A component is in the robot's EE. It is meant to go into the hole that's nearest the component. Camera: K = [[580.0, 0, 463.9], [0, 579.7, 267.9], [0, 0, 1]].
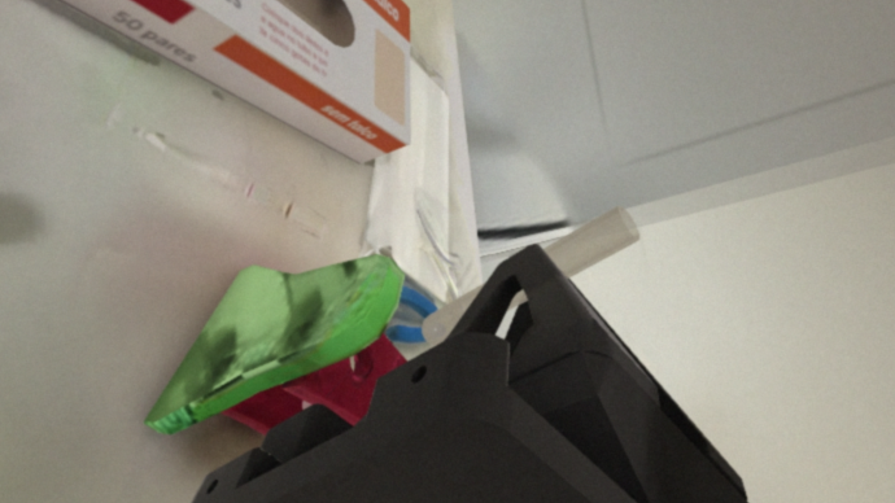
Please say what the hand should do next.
Tilt the component's tail end 15° down in the image and 3° farther from the camera, pivoting on its leading end. Move the component 3.8 mm down in the image and 9.4 mm farther from the camera. Then slide it straight in.

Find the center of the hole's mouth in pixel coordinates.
[362, 358]

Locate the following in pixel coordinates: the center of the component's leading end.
[426, 335]

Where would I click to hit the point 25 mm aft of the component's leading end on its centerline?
[484, 303]

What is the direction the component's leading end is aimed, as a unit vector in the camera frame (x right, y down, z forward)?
[-0.75, 0.46, 0.48]

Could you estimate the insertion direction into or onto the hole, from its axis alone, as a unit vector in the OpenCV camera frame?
[-0.85, 0.21, 0.49]

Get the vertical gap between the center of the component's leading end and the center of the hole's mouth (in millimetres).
37.0

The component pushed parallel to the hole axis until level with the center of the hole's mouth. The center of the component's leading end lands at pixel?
[343, 351]
